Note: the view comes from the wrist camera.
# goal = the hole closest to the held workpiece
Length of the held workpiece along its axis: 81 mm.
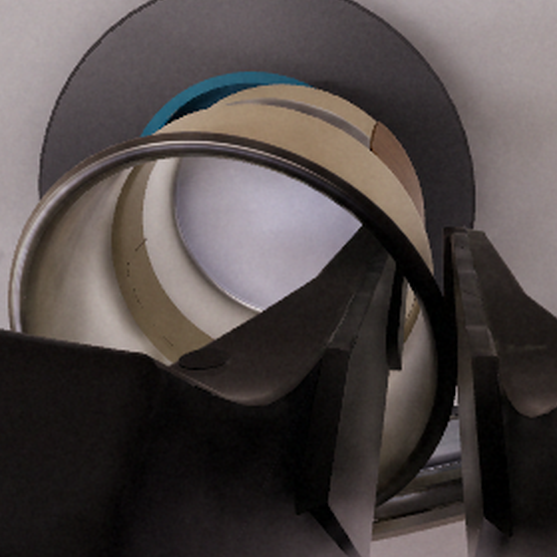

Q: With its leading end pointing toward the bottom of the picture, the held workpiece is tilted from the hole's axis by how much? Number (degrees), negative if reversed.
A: -6.6
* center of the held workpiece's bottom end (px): (291, 208)
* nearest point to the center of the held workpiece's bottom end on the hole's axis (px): (252, 217)
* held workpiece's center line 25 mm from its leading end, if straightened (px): (292, 231)
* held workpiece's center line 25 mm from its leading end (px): (274, 243)
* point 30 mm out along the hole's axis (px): (250, 232)
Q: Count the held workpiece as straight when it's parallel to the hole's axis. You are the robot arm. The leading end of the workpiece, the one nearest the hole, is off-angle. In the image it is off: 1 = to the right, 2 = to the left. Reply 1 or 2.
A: 1
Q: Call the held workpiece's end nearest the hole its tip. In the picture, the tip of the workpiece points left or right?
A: right
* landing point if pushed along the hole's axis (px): (290, 197)
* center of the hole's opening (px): (254, 205)
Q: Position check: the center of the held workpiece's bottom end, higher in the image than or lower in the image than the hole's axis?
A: higher
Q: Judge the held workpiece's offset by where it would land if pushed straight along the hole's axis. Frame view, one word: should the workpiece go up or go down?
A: down
